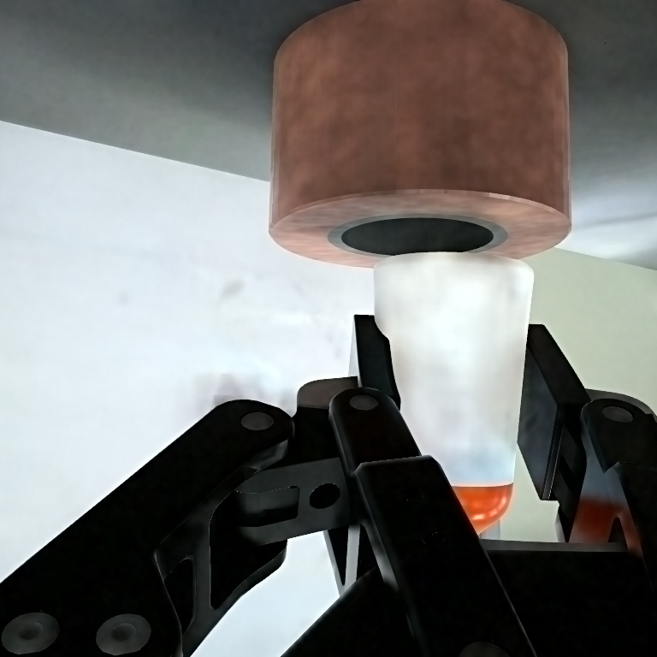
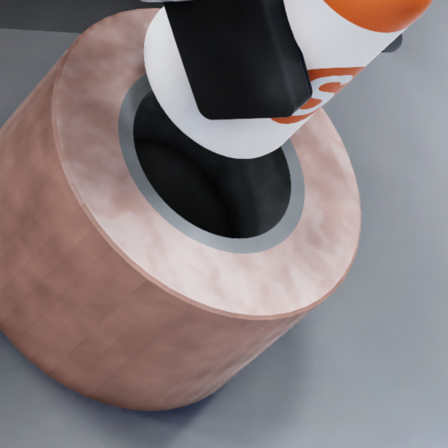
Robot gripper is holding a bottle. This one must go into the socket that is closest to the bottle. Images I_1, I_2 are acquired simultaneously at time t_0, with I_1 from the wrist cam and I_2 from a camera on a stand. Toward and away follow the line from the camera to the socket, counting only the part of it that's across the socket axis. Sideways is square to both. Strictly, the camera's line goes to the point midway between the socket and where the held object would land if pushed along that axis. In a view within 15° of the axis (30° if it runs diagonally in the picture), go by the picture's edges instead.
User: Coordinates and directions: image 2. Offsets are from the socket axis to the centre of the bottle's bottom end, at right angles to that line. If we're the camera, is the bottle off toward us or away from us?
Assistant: away from us

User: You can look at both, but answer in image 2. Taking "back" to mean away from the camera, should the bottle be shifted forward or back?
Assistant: forward

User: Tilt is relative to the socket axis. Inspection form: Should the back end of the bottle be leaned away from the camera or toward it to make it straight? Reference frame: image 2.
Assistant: The back end should be leaned 2° away from the camera.

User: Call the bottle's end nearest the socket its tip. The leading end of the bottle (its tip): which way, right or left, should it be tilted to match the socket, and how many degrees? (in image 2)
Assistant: Right, 4°

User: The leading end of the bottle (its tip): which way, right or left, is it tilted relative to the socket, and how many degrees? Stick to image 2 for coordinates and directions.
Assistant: Left, 4°

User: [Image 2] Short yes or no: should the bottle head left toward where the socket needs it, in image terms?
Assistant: No

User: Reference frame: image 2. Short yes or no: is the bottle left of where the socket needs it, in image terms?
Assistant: Yes

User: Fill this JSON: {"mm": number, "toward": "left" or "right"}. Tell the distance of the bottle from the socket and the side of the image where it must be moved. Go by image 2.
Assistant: {"mm": 9.9, "toward": "right"}
